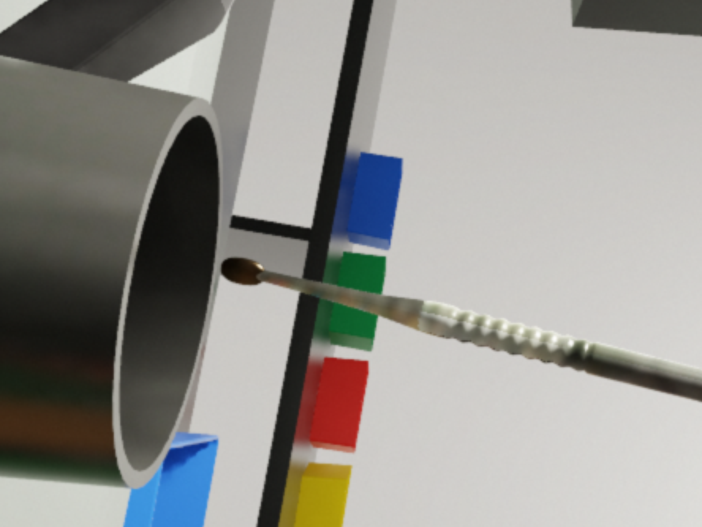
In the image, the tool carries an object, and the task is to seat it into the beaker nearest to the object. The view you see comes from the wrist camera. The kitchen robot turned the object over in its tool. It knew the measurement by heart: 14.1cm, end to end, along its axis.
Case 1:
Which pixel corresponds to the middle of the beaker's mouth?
(175, 293)
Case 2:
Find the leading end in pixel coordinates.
(221, 266)
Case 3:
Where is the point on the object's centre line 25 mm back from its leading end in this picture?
(427, 318)
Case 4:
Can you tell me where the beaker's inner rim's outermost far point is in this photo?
(209, 295)
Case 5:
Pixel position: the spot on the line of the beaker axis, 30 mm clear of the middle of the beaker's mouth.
(437, 332)
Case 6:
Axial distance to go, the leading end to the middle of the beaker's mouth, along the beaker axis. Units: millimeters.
4.0 mm
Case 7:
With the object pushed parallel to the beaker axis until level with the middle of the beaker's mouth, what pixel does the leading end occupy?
(185, 260)
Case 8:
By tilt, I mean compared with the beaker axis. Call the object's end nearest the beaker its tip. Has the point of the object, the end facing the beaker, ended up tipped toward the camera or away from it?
Away from it
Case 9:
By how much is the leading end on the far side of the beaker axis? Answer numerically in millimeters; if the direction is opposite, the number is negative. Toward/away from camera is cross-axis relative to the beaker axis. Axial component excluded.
2.5
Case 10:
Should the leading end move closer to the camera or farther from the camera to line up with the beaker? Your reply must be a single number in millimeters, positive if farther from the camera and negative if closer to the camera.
-2.5
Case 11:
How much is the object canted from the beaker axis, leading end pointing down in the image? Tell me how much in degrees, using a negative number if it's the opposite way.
-5
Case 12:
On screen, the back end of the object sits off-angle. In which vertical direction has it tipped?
Down
